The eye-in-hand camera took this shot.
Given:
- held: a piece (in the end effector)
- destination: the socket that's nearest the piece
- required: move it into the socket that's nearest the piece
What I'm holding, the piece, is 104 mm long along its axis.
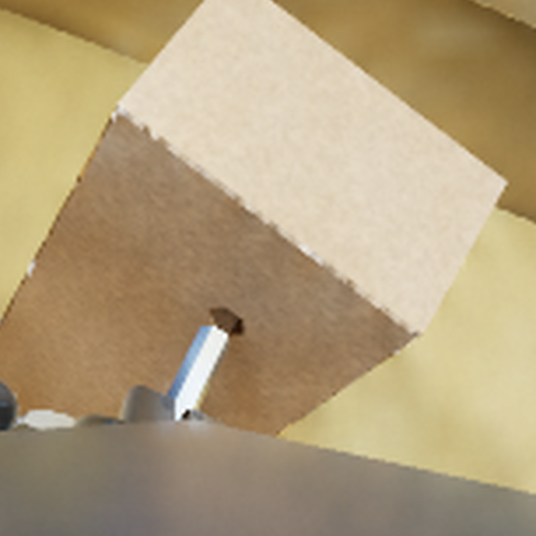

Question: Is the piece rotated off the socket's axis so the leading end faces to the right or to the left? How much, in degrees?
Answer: left, 7°
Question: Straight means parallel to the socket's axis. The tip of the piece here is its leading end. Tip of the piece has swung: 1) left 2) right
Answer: 1
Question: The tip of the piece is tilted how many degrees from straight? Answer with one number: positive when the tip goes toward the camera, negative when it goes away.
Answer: +8°
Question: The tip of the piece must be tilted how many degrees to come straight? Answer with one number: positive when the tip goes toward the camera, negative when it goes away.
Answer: -8°
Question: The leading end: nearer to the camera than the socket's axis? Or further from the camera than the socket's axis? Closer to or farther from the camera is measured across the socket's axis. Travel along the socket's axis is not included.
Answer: nearer
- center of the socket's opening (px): [226, 321]
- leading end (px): [216, 333]
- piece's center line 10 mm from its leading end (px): [189, 387]
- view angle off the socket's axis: 59°
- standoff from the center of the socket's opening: 3.9 mm
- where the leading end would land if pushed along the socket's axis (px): [228, 315]
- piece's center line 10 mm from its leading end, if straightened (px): [184, 380]
